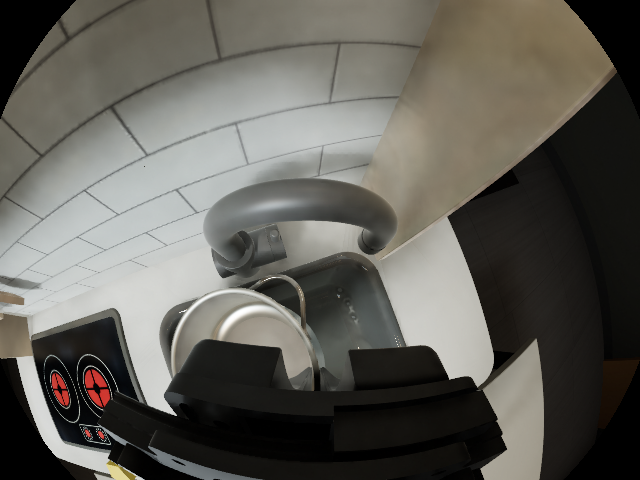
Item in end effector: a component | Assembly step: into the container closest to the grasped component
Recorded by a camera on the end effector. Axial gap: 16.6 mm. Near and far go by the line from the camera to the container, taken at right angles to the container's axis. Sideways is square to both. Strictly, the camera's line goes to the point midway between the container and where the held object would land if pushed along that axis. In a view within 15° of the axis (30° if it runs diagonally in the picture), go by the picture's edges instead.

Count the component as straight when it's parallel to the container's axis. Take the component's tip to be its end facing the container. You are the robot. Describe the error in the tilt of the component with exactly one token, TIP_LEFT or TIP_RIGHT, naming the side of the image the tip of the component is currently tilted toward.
TIP_RIGHT
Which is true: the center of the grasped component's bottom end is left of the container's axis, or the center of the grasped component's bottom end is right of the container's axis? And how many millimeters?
left, 19 mm
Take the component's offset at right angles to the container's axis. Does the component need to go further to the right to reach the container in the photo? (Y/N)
Y
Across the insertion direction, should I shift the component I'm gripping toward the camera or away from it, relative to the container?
I should shift it away from the camera.
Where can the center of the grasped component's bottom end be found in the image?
(263, 363)
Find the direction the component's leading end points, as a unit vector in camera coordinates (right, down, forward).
[0.20, 0.33, 0.92]
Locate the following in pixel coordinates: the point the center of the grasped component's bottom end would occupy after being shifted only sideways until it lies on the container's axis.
(281, 375)
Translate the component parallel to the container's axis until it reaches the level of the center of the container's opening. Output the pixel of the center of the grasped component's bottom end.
(266, 359)
